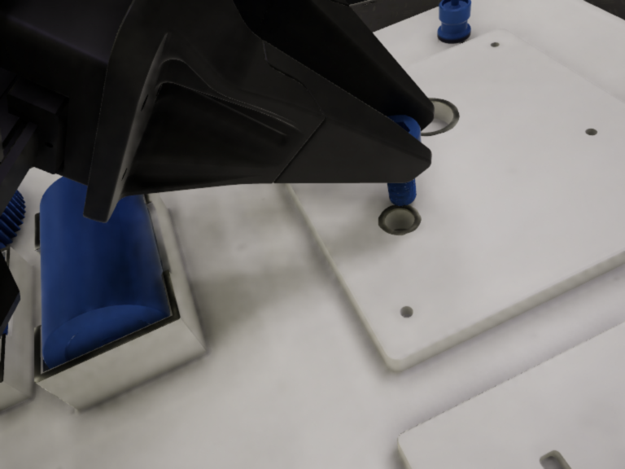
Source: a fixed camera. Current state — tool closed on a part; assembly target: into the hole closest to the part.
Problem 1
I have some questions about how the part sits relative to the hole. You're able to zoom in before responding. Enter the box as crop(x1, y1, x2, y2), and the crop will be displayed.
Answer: crop(350, 170, 450, 270)
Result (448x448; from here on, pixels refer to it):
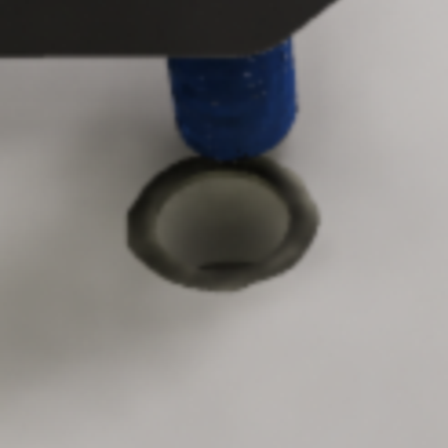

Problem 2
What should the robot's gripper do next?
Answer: Tilt the part's rear end 6° away from the camera, pivoting on its lower end. Move the part 1.5 mm left and 7.3 mm toward the camera. Then guide it straight in.

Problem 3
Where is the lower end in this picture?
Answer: [236, 115]

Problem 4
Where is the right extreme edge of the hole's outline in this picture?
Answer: [290, 214]

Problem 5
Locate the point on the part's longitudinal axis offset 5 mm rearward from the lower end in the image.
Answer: [231, 69]

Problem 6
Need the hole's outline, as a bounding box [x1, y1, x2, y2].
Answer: [154, 170, 289, 270]

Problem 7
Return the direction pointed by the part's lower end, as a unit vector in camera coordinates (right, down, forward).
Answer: [0.22, 0.54, 0.81]

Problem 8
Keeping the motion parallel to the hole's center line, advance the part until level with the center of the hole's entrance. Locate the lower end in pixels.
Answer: [237, 138]

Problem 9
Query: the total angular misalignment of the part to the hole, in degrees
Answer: 7°
